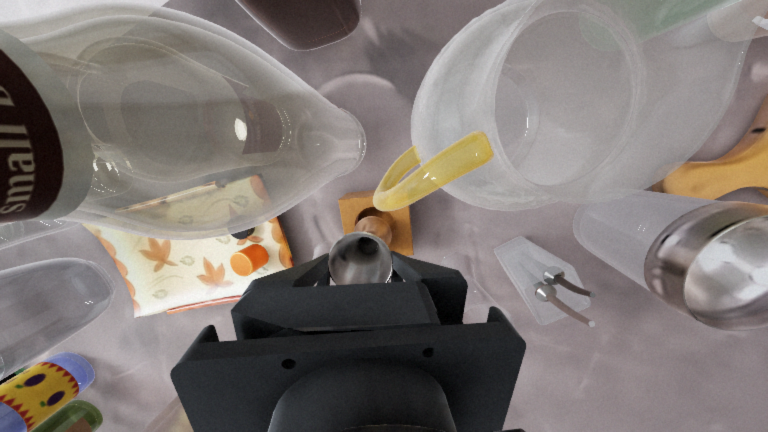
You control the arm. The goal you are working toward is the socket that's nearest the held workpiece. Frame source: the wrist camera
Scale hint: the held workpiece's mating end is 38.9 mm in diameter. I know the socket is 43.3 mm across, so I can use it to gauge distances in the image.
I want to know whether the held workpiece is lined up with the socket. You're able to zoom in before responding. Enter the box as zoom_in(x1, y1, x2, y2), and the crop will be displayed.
zoom_in(290, 170, 450, 330)
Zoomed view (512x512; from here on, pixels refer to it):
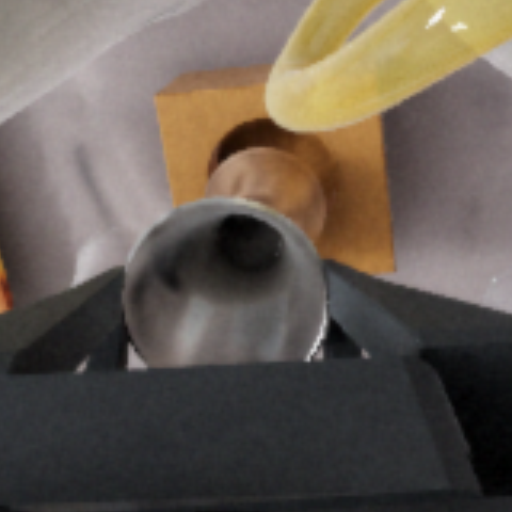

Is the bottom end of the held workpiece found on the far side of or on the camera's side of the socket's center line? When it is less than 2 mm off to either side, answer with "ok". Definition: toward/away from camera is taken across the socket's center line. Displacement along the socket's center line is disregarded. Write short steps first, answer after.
Leading end at (264, 207), socket at (271, 181)
Gap along the axis ≈ 10.2 mm
Pushed straight in, it lands at (268, 197)
Its miss has a component of 15.9 px away from the camera
Scale that way ≈ 2.85 px/mm
Offset = 15.9 / 2.85 = 5.6 mm
Answer: far side

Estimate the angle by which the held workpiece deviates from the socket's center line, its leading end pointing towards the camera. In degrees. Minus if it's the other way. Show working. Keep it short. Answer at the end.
Leading end at (264, 207)
50 mm back along its center line: (246, 250)
If it were straight, that would be at (239, 277)
The difference has a component of 26.2 px towards the camera
At about 3.56 px/mm, that's 26.2 / 3.56 = 7.4 mm
Its back end leans asin(7.4 / 50) = 9° that way, so its leading end points away from the camera
Answer: -9
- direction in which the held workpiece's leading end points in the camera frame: [0.04, -0.14, 0.99]
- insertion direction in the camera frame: [0.08, -0.28, 0.96]
